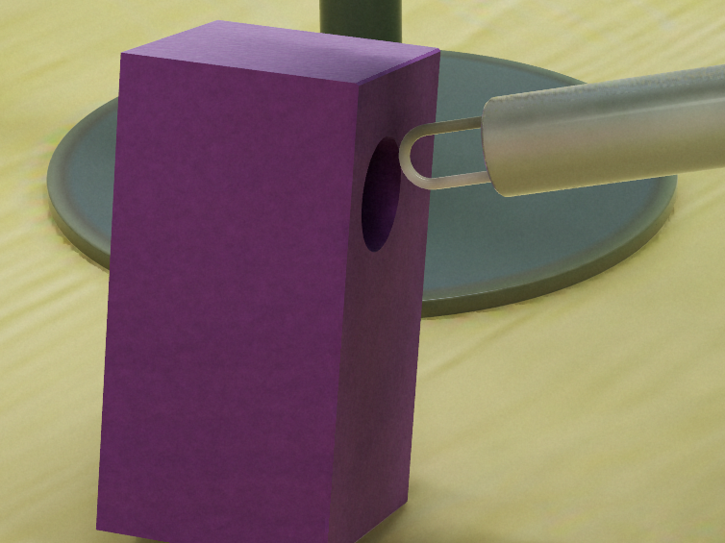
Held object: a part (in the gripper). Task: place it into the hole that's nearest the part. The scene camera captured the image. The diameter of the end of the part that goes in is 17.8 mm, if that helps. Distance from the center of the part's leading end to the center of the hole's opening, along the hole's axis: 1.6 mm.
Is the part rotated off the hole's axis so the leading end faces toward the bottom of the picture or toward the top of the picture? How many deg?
Down, 15°

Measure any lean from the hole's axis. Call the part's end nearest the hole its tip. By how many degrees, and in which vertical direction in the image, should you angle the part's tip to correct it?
15° up

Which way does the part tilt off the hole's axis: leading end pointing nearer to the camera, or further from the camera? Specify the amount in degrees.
Further, 3°

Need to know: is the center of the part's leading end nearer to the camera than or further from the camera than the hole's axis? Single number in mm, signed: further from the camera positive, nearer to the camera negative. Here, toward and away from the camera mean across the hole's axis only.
2.7

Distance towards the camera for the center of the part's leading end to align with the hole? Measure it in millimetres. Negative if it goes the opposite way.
2.7

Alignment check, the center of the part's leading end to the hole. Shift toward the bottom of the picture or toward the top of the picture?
Down

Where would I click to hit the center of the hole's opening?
(381, 194)

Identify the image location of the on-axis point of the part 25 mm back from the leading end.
(531, 142)

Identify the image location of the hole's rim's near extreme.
(363, 191)

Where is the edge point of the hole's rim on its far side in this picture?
(399, 196)

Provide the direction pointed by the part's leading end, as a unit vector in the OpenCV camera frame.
[-0.94, 0.12, 0.32]

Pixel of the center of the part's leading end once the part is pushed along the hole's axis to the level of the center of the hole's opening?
(390, 160)

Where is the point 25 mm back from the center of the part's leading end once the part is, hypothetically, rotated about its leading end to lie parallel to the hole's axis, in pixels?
(533, 179)

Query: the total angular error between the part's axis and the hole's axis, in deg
15°
